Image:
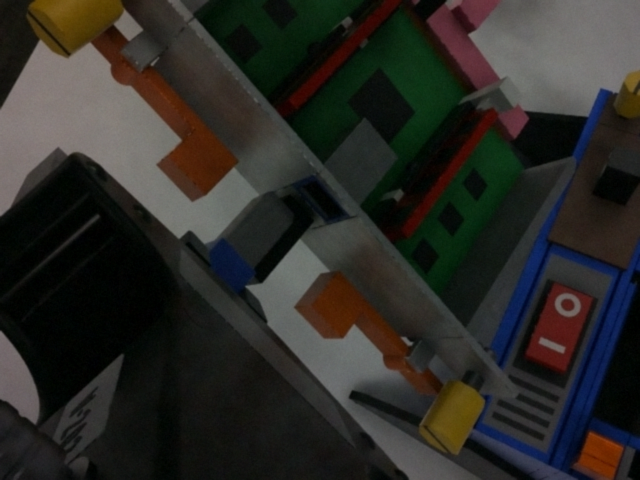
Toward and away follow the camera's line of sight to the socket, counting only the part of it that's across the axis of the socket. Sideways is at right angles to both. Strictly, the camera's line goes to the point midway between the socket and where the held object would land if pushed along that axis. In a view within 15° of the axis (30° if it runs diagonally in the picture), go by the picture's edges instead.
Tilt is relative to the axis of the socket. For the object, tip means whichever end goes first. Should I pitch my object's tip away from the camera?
No.
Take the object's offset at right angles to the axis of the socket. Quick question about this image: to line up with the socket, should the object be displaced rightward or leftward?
It should be displaced rightward.
